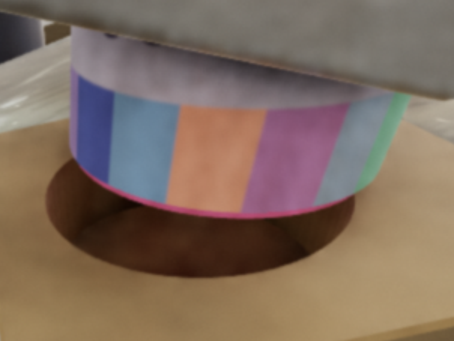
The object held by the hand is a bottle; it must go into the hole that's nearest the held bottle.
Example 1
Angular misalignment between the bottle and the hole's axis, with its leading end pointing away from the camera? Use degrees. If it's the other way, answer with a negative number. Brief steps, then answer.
Leading end at (209, 152)
10 mm back along its center line: (223, 82)
If it were straight, that would be at (216, 83)
The difference has a component of 1.5 px further from the camera
At about 2.81 px/mm, that's 1.5 / 2.81 = 0.5 mm
Its back end leans asin(0.5 / 10) = 3° that way, so its leading end points nearer to the camera
=> -3

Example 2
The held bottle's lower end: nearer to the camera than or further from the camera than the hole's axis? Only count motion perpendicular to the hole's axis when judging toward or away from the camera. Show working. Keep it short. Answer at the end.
Leading end at (209, 152), hole at (185, 185)
Gap along the axis ≈ 3.8 mm
Pushed straight in, it lands at (206, 175)
Its miss has a component of 10.4 px further from the camera
Scale that way ≈ 3.43 px/mm
Offset = 10.4 / 3.43 = 3.0 mm
=> further

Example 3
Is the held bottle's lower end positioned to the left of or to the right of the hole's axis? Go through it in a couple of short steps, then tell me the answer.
Leading end at (209, 152), hole at (185, 185)
Gap along the axis ≈ 3.8 mm
Pushed straight in, it lands at (206, 175)
Its miss has a component of 19.8 px to the right
Scale that way ≈ 7.18 px/mm
Offset = 19.8 / 7.18 = 2.8 mm
=> right

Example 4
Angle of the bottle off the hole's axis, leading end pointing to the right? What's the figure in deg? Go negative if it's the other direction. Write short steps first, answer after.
Leading end at (209, 152)
10 mm back along its center line: (223, 82)
If it were straight, that would be at (216, 83)
The difference has a component of 6.6 px to the right
At about 8.21 px/mm, that's 6.6 / 8.21 = 0.8 mm
Its back end leans asin(0.8 / 10) = 5° that way, so its leading end points to the left
=> -5
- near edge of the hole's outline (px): (174, 276)
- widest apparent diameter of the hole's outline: 309 px
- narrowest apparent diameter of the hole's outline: 153 px
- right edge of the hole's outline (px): (353, 189)
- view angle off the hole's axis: 59°
